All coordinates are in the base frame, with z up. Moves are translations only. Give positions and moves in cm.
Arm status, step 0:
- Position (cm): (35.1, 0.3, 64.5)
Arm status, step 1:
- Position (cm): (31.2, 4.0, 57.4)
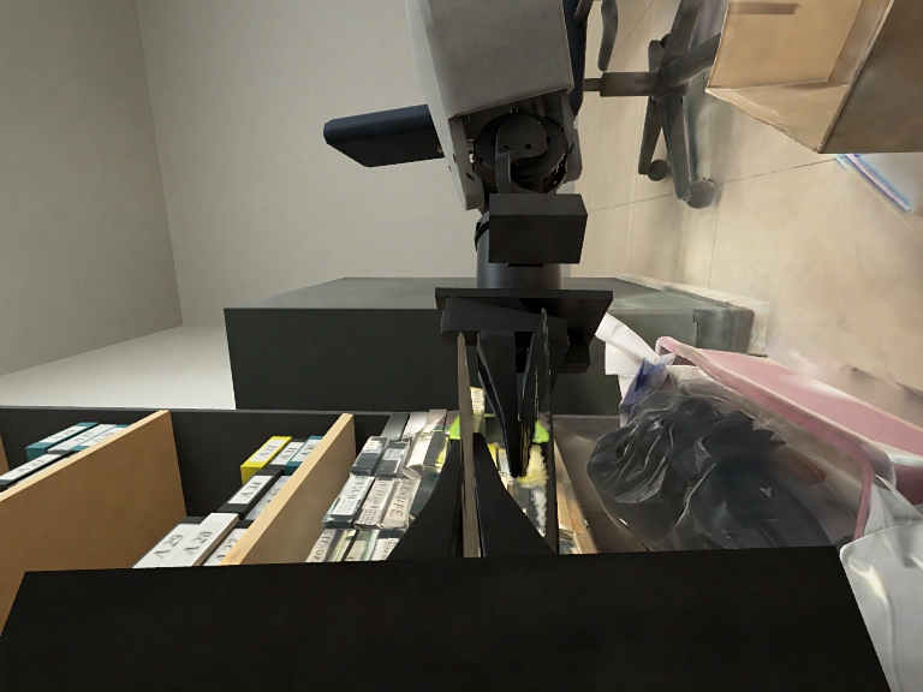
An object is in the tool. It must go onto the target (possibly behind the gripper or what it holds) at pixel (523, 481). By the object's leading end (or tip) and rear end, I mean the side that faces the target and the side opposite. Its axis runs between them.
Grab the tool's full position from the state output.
(31.2, 4.0, 57.4)
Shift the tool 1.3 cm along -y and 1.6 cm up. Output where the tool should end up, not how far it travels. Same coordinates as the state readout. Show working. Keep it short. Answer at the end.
Now at (31.2, 4.0, 57.4)
Move by (0.0, -1.3, 1.6)
x: 31.2 + 0.0 = 31.2
y: 4.0 - 1.3 = 2.7
z: 57.4 + 1.6 = 59.0
Final answer: (31.2, 2.7, 59.0)
